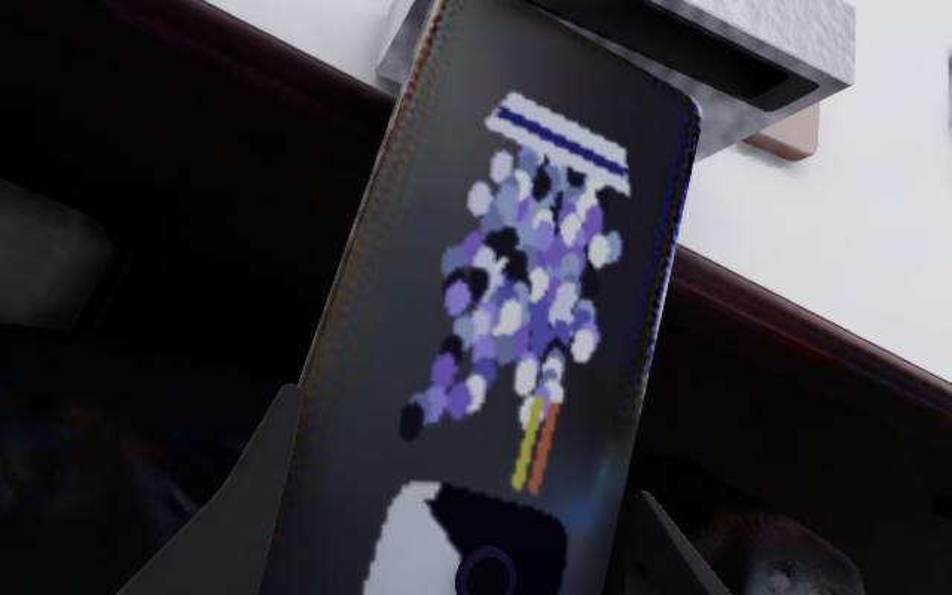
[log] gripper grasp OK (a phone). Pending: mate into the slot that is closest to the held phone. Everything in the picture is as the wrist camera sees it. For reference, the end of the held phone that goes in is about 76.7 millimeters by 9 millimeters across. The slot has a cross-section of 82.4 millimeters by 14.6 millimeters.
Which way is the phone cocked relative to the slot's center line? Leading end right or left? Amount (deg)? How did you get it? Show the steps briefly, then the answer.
Leading end at [580, 44]
50 mm back along its center line: [531, 222]
If it were straight, that would be at [555, 227]
The difference has a component of 24.0 px left
At about 4.26 px/mm, that's 24.0 / 4.26 = 5.6 mm
Its back end leans asin(5.6 / 50) = 6° that way, so its leading end points right
=> 6 degrees right

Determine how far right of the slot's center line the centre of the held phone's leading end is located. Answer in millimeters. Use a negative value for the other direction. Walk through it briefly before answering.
Leading end at [580, 44], slot at [650, 32]
Gap along the axis ≈ 6.3 mm
Pushed straight in, it lands at [583, 23]
Its miss has a component of 68.4 px left
Scale that way ≈ 3.97 px/mm
Offset = 68.4 / 3.97 = 17.2 mm
=> -17.2

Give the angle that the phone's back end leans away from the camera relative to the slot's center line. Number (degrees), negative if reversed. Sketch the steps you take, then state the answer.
If it were straight, the phone would be seen about 54° from end-on
It's seen about 53° from end-on
Its back end leans 54 - 53 = 1° toward the camera, so its leading end points away from the camera
=> -1
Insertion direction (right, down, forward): [0.16, -0.96, 0.24]
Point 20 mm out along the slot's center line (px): [643, 101]
